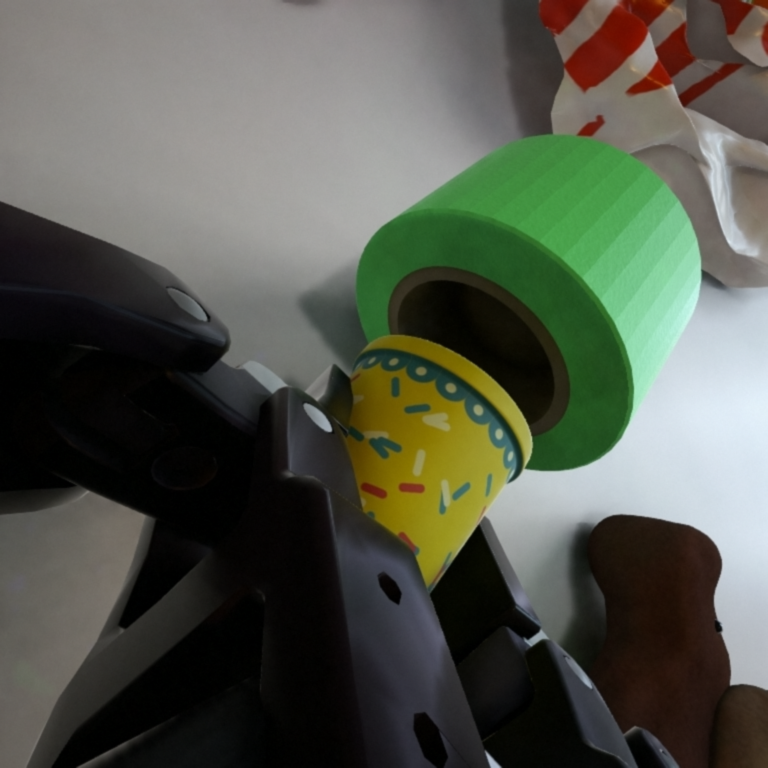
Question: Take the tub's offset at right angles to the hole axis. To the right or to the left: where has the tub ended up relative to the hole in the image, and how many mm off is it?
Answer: To the right, 3 mm
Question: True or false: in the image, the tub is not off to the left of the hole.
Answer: True
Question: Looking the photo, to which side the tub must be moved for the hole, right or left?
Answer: Left
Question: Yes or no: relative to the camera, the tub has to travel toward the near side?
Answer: No
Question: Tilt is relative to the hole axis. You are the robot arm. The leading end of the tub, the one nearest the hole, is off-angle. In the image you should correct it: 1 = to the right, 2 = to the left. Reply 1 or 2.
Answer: 1
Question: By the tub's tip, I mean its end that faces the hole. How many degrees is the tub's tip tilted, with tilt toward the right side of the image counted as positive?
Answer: -6°
